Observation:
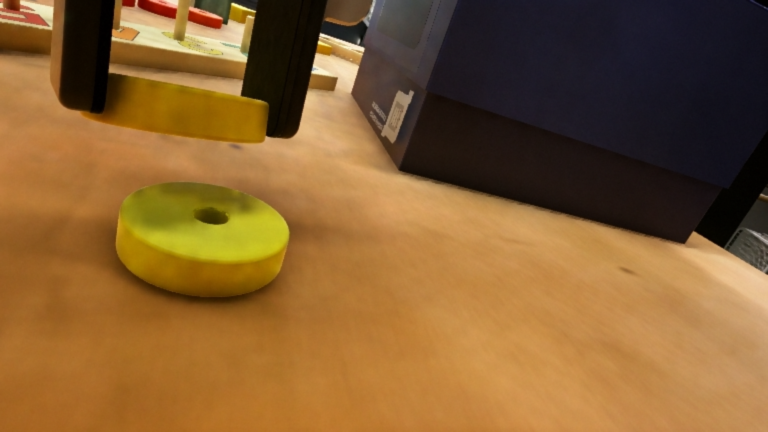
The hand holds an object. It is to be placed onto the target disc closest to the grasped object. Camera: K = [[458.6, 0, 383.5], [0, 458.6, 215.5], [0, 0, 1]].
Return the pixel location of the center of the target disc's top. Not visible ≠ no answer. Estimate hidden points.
[211, 215]
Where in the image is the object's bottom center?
[179, 130]
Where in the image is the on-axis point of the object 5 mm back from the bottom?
[181, 107]
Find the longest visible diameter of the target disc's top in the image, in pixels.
171 px
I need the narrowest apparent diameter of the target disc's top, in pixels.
75 px
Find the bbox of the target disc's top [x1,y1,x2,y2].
[120, 179, 289, 260]
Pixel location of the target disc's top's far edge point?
[214, 183]
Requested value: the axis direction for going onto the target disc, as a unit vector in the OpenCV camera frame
[-0.32, 0.87, 0.38]
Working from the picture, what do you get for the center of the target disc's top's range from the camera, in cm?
11.0 cm
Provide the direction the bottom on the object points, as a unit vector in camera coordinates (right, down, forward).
[-0.17, 0.97, 0.18]
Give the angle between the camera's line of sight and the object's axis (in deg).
86°
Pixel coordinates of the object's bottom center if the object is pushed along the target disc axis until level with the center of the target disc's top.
[169, 191]
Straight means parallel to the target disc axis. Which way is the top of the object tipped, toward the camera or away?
away
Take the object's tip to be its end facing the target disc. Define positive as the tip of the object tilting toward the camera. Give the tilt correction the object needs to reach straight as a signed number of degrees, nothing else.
-15
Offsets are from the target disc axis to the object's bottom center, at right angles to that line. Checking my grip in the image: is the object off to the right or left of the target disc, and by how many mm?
Left, 9.6 mm
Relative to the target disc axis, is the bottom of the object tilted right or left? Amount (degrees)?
Right, 4°
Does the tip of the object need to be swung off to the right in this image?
No.
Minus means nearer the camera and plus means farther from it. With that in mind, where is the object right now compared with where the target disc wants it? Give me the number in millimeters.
+8.2 mm
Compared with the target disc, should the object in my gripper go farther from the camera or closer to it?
It should go closer to the camera.
